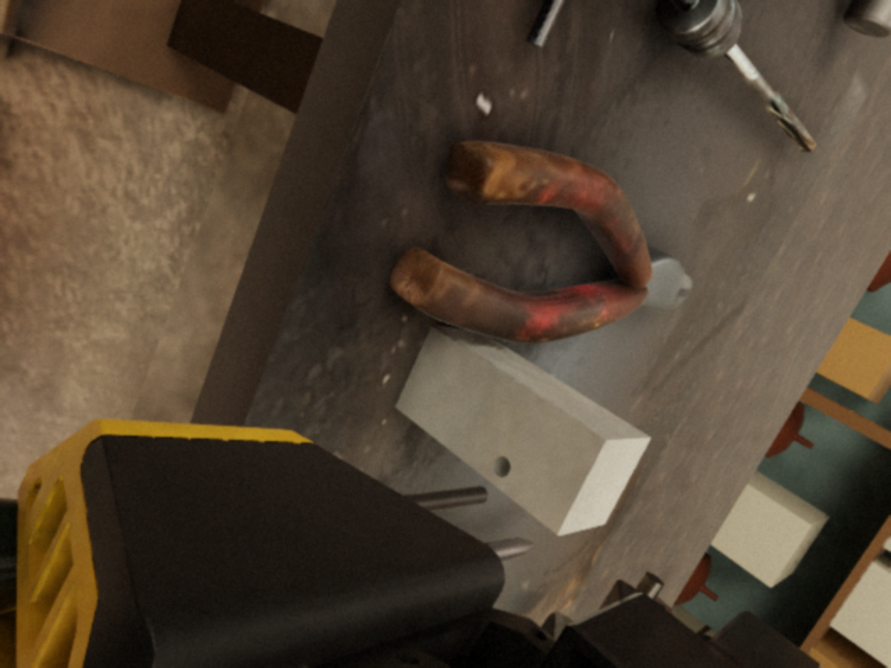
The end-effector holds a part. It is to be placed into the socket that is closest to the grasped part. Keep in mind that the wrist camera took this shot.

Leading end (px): x=481, y=494
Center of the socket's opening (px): x=501, y=466
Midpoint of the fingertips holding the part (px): x=51, y=522
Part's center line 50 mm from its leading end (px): x=353, y=507
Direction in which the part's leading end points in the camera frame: [0.62, 0.12, 0.78]
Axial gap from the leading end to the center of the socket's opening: 15 mm
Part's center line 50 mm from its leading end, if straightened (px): x=354, y=512
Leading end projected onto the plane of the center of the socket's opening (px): x=510, y=490
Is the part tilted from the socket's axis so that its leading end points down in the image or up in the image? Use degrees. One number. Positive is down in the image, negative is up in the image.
+1
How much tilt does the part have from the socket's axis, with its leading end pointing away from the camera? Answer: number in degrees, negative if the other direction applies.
0
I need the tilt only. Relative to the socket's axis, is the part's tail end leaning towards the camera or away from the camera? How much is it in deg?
0°
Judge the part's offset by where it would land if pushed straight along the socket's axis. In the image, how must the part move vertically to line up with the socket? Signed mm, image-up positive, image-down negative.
+7 mm
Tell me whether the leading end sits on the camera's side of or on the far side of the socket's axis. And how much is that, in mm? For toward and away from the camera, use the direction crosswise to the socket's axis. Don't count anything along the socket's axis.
Camera's side, 2 mm
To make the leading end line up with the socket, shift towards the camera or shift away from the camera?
Away
